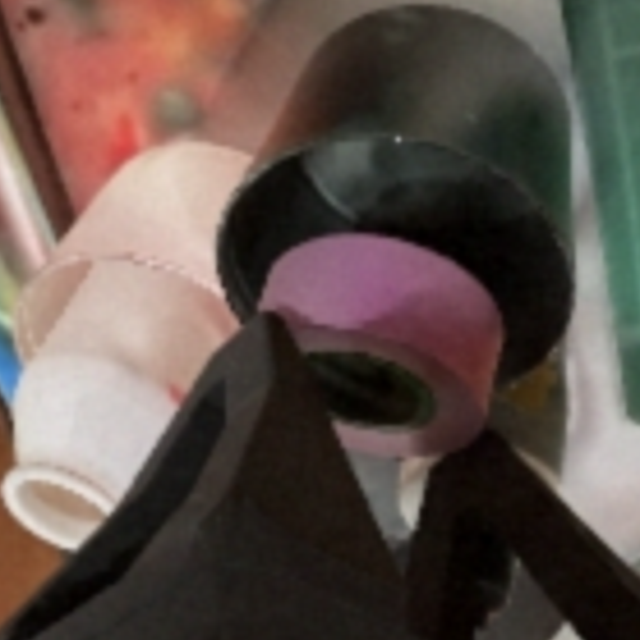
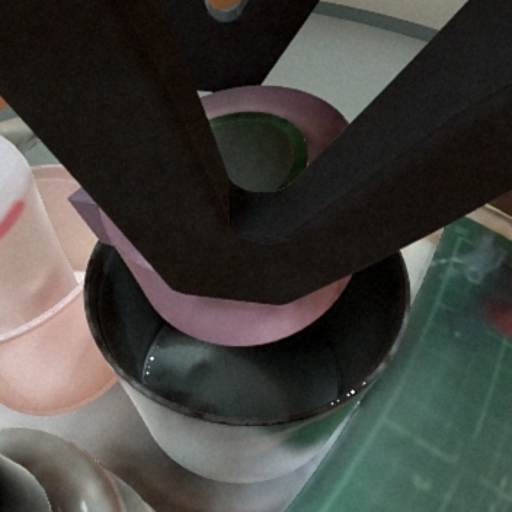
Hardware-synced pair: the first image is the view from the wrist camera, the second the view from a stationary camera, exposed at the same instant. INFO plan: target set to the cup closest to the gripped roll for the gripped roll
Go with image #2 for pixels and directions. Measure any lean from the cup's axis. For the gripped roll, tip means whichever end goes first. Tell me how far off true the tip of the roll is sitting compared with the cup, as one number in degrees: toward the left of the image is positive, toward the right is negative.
-12°

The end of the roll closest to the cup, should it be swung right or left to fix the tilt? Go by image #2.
It should be swung left.

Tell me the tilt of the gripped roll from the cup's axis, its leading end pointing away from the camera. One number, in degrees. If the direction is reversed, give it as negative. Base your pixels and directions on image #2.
6

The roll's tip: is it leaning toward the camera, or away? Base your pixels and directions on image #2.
away
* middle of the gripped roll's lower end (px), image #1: [385, 310]
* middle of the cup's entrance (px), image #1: [391, 286]
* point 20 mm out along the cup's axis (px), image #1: [371, 364]
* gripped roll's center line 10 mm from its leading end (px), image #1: [371, 356]
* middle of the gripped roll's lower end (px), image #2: [246, 239]
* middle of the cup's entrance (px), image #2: [247, 261]
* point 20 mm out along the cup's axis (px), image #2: [248, 176]
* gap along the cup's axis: 6.1 mm
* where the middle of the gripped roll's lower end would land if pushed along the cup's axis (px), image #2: [246, 262]
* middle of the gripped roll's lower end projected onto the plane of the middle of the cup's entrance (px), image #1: [391, 287]
